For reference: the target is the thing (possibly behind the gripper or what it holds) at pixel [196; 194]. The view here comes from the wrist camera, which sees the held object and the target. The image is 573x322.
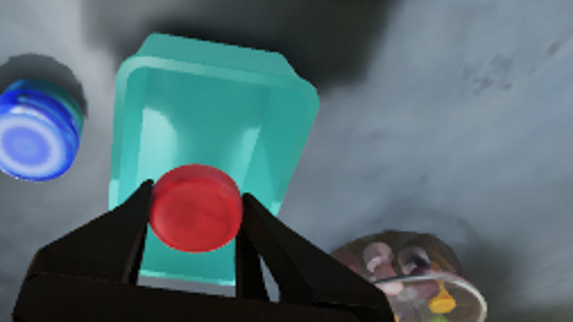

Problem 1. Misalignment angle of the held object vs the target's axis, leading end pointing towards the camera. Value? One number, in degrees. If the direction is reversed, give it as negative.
-6

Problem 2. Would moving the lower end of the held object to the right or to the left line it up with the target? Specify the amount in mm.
0 mm

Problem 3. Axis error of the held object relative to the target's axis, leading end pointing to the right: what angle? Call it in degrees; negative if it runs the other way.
-1
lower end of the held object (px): (195,202)
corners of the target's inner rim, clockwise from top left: (127,62), (314,92), (242,282), (113,266)
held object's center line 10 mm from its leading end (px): (195,218)
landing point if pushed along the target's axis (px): (195,193)
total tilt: 7°
